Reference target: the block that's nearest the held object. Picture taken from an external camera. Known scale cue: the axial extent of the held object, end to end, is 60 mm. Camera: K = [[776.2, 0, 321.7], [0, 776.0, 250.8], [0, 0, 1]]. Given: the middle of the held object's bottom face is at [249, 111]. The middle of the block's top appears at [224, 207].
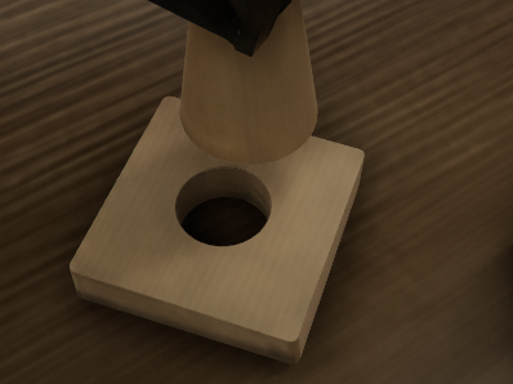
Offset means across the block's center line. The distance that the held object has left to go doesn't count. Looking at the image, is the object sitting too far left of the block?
No
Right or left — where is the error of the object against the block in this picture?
Right
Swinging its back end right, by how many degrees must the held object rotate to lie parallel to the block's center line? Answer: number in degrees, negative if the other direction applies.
0
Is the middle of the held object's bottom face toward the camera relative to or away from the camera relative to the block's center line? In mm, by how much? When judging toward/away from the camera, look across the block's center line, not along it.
Away, 9.1 mm
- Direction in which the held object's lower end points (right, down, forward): [-0.06, 0.51, 0.86]
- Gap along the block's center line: 16.3 mm
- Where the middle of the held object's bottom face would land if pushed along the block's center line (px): [250, 167]
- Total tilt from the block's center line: 1 degree
